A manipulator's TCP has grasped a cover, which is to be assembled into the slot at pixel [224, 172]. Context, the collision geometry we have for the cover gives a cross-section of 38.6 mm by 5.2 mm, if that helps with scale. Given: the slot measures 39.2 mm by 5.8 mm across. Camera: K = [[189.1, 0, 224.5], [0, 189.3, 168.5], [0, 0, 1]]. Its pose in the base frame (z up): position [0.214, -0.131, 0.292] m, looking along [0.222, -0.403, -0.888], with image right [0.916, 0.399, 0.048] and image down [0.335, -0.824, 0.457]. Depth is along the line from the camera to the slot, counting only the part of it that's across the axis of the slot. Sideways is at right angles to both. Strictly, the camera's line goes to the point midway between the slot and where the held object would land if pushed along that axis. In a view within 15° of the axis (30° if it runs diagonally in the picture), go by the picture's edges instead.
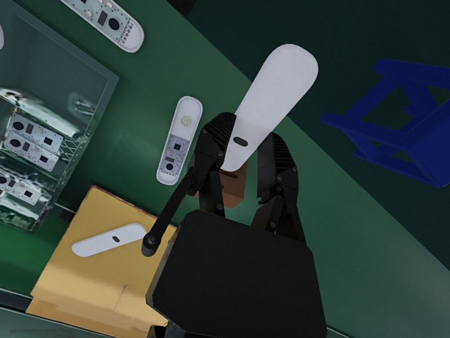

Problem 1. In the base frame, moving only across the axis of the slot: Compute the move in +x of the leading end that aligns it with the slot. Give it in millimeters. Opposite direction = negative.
6.9
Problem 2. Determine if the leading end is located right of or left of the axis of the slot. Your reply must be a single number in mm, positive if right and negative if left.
-7.4
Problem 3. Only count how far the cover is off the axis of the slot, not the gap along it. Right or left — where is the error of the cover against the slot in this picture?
Left
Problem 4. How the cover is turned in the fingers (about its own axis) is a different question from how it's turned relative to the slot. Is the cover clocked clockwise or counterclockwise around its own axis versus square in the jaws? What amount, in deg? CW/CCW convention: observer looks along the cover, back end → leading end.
clockwise, 6°
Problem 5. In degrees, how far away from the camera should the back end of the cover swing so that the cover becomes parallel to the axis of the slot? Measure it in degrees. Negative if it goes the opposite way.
0
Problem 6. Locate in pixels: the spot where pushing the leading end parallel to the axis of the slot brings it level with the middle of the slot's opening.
(219, 169)
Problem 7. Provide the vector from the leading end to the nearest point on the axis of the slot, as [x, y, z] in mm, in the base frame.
[6.9, -1.3, 2.4]
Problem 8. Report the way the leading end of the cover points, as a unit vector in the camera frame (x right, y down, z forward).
[-0.38, 0.49, 0.79]
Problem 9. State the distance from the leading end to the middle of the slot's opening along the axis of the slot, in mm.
3.9 mm
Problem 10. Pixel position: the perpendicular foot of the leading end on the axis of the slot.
(225, 171)
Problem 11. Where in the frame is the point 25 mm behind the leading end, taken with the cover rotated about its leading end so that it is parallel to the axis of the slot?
(228, 157)
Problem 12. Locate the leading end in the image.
(221, 167)
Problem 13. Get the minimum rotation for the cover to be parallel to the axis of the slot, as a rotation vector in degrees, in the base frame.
[0, 0, 0]
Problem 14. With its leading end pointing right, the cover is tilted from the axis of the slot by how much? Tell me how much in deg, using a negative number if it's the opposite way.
0
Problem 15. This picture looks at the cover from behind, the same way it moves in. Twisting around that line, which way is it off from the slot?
Clockwise.
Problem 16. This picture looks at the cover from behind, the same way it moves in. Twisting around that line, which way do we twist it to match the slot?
Counterclockwise.
